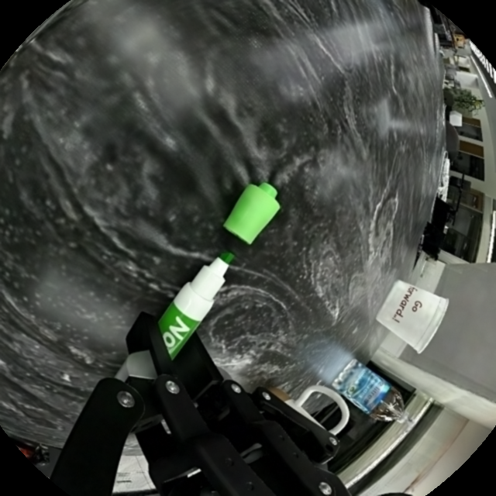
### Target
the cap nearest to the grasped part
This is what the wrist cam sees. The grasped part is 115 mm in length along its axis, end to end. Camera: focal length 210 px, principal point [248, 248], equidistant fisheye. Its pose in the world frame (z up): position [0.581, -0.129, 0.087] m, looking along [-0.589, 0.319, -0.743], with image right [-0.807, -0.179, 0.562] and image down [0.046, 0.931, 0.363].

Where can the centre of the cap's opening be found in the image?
[236, 235]

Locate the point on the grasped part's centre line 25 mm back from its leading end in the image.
[199, 296]

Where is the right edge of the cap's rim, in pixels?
[247, 243]

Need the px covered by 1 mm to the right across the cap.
2.1

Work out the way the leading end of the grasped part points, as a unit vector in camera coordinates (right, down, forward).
[0.59, -0.80, 0.06]

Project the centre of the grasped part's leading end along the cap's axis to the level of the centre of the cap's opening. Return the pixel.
[241, 238]

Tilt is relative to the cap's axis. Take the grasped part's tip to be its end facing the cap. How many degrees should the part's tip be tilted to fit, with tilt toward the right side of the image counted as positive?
-2°

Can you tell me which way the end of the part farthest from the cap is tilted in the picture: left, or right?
Left

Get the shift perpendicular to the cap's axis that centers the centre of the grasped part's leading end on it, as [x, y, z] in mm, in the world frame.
[0.7, -0.4, -3.1]

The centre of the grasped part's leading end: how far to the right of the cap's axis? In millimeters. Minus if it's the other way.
+3

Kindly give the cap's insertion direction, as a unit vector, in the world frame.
[-0.51, -0.86, 0.00]

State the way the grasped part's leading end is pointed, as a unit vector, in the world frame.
[-0.55, -0.84, 0.00]

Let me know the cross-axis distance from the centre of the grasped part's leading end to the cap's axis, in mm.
3
